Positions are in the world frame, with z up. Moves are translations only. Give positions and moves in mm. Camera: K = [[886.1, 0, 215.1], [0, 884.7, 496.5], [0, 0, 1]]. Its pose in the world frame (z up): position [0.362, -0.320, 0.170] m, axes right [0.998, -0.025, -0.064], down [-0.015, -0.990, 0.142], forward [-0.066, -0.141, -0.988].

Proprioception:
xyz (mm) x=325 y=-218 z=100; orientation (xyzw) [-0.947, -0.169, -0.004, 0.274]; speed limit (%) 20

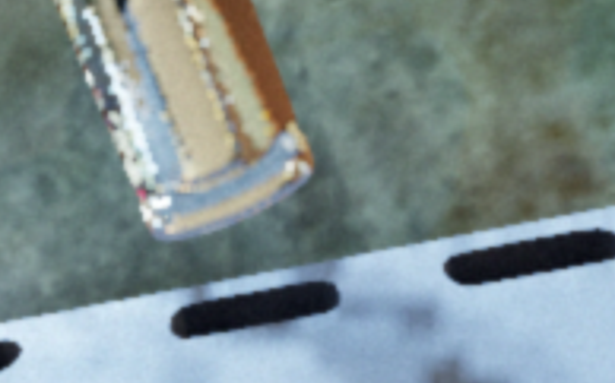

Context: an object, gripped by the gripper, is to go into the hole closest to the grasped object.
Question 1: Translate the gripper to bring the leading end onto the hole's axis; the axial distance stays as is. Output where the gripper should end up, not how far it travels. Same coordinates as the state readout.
x=325 y=-218 z=100
